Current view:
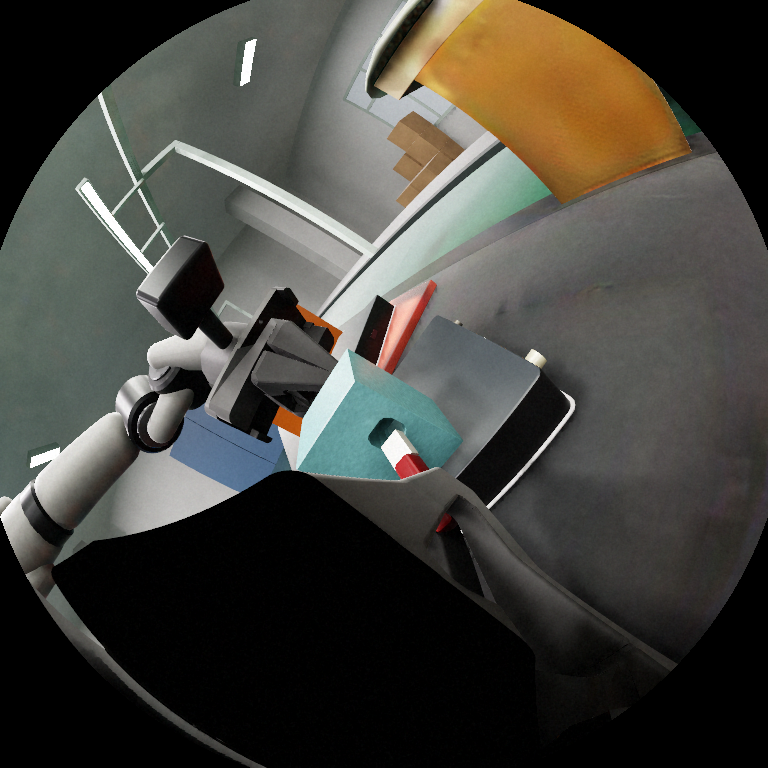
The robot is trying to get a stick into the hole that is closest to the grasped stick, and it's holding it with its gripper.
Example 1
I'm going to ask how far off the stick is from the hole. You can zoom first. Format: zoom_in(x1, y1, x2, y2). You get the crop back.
zoom_in(340, 390, 440, 490)
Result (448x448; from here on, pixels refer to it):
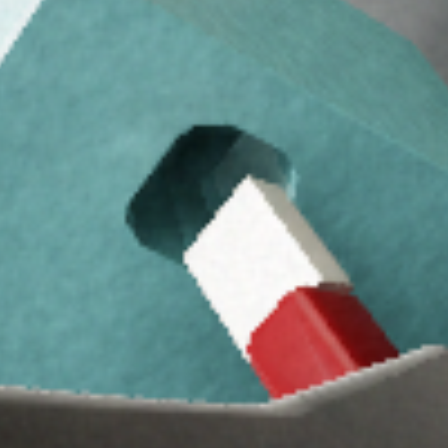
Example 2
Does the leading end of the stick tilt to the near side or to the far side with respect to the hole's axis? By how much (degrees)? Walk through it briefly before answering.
Leading end at (230, 221)
10 mm back along its center line: (299, 321)
If it were straight, that would be at (262, 306)
The difference has a component of 32.0 px to the far side
At about 11.56 px/mm, that's 32.0 / 11.56 = 2.8 mm
Its back end leans asin(2.8 / 10) = 16° that way, so its leading end points to the near side
Final answer: 16 deg to the near side
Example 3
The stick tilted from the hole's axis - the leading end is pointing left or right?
left
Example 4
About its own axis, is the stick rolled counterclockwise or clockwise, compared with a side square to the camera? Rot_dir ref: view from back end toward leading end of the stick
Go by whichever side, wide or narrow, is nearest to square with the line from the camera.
counterclockwise
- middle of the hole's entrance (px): (212, 200)
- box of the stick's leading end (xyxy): [180, 174, 281, 265]
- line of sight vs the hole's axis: 35 deg
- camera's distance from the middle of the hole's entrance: 9.3 cm
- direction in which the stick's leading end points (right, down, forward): [-0.43, -0.53, 0.73]
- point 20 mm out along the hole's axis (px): (275, 375)
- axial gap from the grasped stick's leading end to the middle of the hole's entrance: 4.2 mm
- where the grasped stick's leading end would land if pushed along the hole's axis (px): (219, 190)
